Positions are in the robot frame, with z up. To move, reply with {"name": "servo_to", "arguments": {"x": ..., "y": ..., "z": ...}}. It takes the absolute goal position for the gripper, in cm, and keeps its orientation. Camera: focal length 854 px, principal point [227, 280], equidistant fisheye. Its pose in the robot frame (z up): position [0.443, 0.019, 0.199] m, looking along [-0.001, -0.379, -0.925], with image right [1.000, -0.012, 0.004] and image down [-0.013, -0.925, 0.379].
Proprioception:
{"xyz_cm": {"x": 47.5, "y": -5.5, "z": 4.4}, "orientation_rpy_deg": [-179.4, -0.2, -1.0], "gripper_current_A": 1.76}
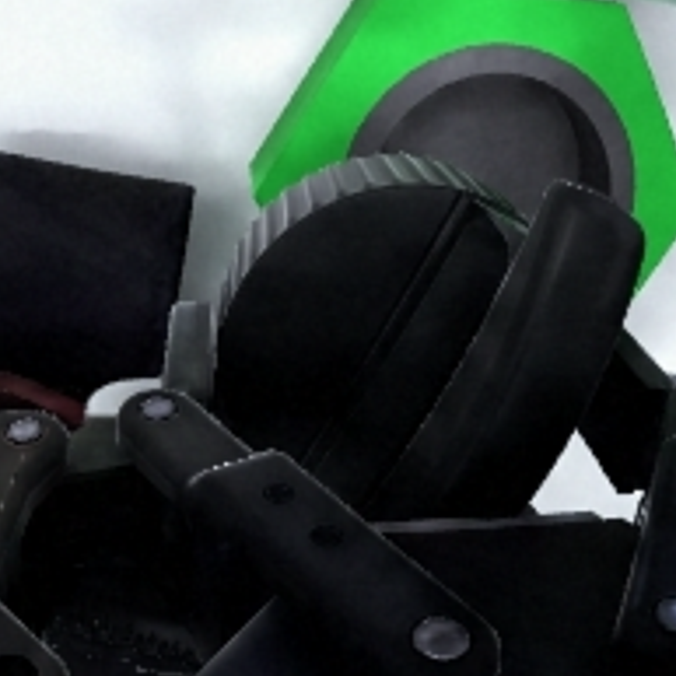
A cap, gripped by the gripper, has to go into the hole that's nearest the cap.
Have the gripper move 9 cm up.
{"name": "servo_to", "arguments": {"x": 47.5, "y": -5.5, "z": 13.4}}

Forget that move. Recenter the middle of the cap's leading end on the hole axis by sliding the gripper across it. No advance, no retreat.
{"name": "servo_to", "arguments": {"x": 51.5, "y": -4.8, "z": 4.4}}
